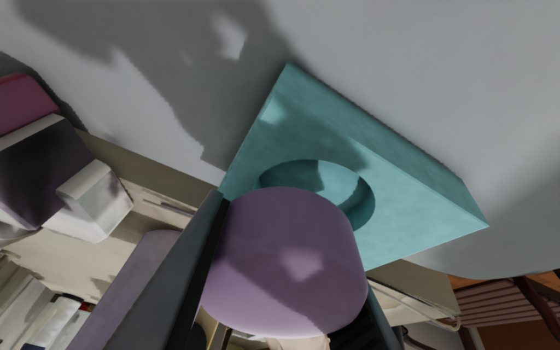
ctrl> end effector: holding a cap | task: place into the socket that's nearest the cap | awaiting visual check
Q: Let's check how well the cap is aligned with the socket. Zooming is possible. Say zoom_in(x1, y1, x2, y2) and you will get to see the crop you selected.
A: zoom_in(130, 50, 430, 350)
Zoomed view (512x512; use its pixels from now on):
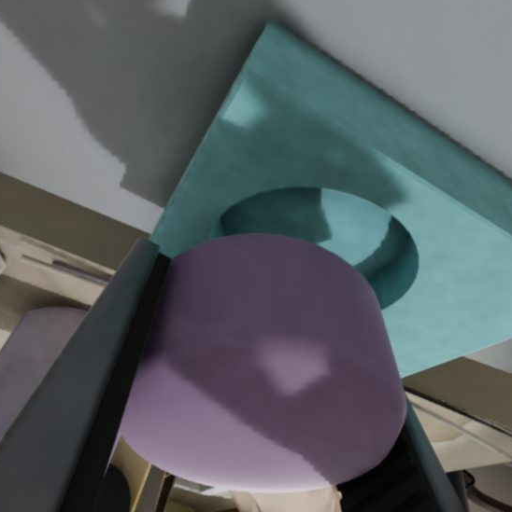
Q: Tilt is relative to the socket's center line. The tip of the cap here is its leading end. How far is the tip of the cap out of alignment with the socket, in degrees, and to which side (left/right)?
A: 7 degrees, left
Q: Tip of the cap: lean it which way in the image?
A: Right
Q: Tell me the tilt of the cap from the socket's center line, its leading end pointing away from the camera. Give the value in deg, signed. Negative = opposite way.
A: 10
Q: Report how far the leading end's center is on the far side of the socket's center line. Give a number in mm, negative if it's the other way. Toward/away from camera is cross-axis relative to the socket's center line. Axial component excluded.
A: -0.3
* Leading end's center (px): (260, 321)
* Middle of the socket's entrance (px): (307, 266)
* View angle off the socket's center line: 52°
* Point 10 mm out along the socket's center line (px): (304, 296)
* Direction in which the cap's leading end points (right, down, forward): [0.05, -0.57, 0.82]
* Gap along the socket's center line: 19.2 mm
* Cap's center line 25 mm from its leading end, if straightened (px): (239, 435)
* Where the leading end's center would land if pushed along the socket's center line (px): (271, 260)
